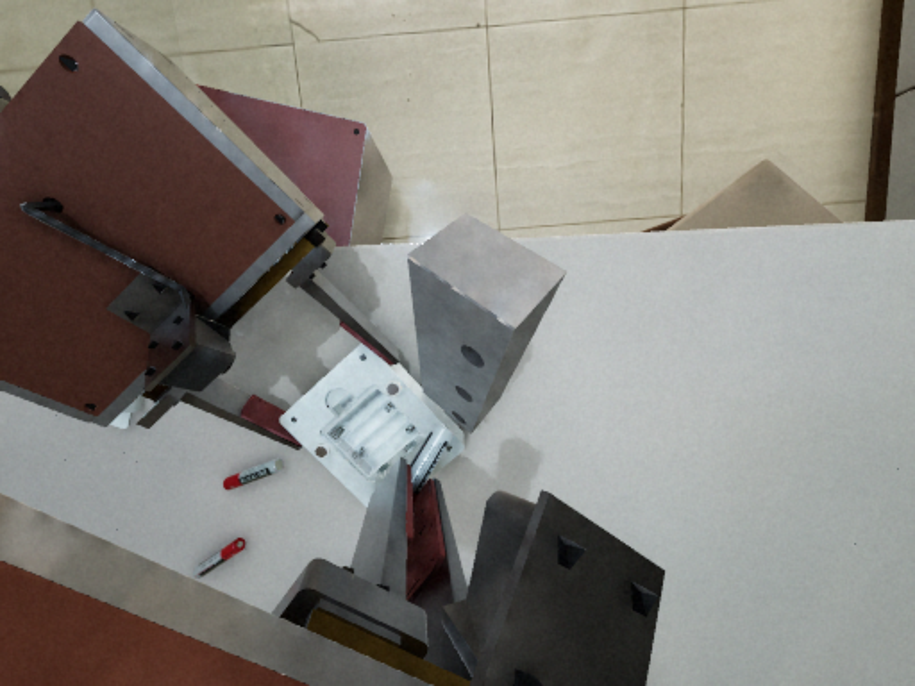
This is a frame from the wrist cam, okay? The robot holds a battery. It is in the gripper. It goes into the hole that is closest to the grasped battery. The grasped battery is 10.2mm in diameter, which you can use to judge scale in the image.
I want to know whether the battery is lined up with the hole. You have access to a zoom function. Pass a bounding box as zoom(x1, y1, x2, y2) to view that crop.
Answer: zoom(360, 360, 540, 540)
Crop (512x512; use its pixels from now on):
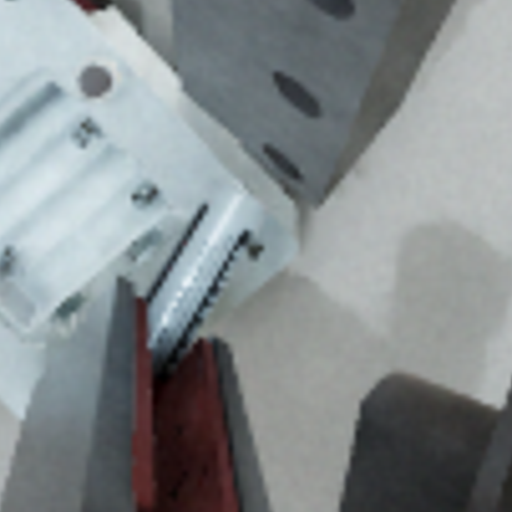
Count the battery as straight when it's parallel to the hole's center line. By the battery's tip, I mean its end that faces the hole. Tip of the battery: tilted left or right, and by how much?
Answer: Left by 10°
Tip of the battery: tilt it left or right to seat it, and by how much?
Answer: Right by 10°
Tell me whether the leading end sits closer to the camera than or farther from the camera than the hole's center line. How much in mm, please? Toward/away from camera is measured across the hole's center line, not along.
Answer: Unclear from this view: probably between 4.0 mm closer and 8.0 mm farther. A closer look or another angle would help.
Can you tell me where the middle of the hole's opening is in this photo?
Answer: [297, 95]
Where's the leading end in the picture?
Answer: [244, 191]
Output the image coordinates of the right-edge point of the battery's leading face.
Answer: [270, 208]
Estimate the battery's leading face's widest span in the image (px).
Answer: 62 px
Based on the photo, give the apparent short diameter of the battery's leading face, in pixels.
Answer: 3 px
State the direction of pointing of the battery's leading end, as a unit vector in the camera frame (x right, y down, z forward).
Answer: [0.52, -0.80, 0.31]
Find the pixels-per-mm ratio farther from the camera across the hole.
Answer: 1.9
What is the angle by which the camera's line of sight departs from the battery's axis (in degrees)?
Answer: 87°
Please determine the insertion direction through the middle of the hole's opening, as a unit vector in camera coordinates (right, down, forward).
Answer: [0.64, -0.64, 0.42]
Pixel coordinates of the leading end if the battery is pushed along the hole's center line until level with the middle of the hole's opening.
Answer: [308, 116]
